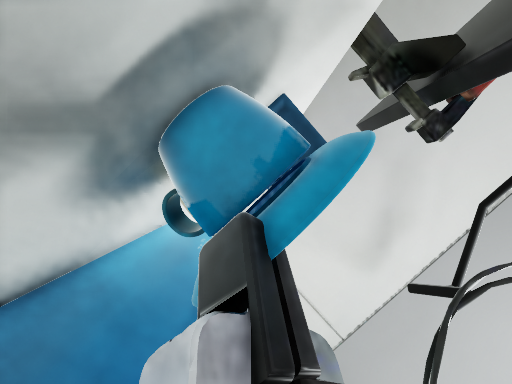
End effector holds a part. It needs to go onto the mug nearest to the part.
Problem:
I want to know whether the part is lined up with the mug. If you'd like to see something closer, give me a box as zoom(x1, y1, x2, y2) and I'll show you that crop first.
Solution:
zoom(140, 70, 360, 290)
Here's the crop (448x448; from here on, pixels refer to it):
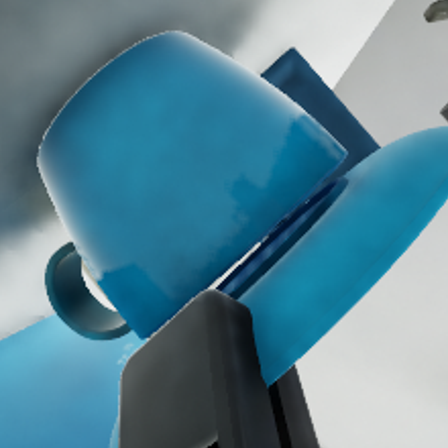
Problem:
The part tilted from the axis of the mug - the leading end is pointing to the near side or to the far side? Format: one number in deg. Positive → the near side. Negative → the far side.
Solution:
-1
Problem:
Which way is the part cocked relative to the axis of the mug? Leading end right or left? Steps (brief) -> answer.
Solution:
Leading end at (250, 260)
10 mm back along its center line: (282, 293)
If it were straight, that would be at (281, 294)
The difference has a component of 1.3 px right
At about 4.59 px/mm, that's 1.3 / 4.59 = 0.3 mm
Its rear end leans asin(0.3 / 10) = 2° that way, so its leading end points left
Answer: Left
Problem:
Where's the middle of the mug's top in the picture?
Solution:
(244, 246)
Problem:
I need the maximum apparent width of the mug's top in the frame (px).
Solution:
280 px
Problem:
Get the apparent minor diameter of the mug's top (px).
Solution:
12 px
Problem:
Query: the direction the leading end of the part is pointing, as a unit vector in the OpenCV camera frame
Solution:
[-0.69, -0.72, -0.02]
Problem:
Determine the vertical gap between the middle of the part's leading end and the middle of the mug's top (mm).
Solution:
3.3 mm
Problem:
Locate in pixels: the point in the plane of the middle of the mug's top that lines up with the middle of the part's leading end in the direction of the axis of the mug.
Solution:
(240, 249)
